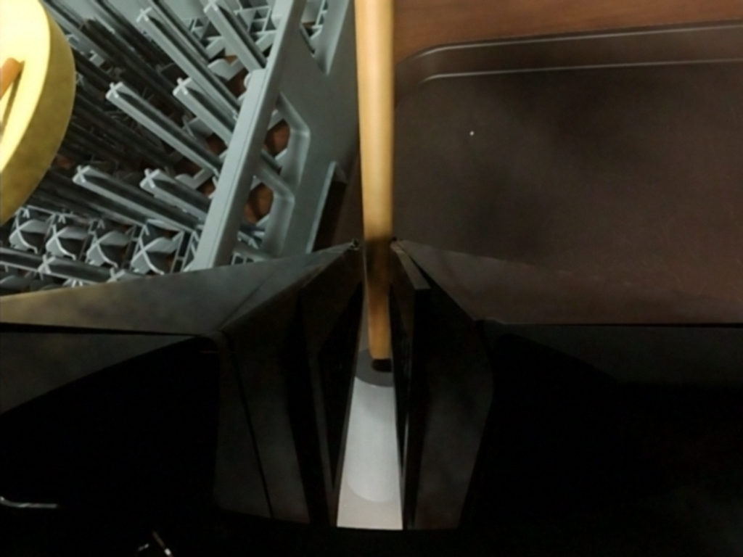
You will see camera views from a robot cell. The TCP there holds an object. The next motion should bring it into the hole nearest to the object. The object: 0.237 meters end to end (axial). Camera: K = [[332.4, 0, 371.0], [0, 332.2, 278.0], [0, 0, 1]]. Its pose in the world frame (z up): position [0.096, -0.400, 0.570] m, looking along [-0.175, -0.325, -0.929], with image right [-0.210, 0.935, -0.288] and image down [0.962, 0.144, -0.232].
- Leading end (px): (380, 352)
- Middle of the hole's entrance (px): (384, 365)
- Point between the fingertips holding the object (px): (379, 264)
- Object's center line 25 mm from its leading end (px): (379, 292)
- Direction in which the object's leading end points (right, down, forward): [0.02, 0.85, 0.53]
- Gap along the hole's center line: 10 mm
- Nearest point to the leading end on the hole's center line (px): (386, 340)
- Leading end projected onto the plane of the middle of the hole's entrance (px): (378, 378)
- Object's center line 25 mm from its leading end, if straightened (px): (384, 283)
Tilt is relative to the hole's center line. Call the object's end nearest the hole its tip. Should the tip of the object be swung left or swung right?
It should be swung left.
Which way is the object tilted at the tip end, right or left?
Right
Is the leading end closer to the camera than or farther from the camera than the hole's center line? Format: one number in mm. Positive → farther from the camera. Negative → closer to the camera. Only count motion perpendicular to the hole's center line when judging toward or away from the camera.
-9
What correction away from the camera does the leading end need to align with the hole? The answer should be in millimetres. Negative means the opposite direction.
9
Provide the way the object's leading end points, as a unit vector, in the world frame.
[0.72, -0.03, -0.70]
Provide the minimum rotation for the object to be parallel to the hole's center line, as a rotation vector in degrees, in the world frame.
[1, -15, 1]
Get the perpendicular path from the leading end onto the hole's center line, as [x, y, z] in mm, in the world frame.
[-4.5, -0.9, -8.0]
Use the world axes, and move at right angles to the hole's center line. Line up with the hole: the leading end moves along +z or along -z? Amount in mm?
8 mm -z
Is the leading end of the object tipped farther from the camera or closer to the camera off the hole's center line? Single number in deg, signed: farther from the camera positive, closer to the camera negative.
14.8
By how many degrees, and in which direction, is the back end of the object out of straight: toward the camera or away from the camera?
14.8°, toward the camera
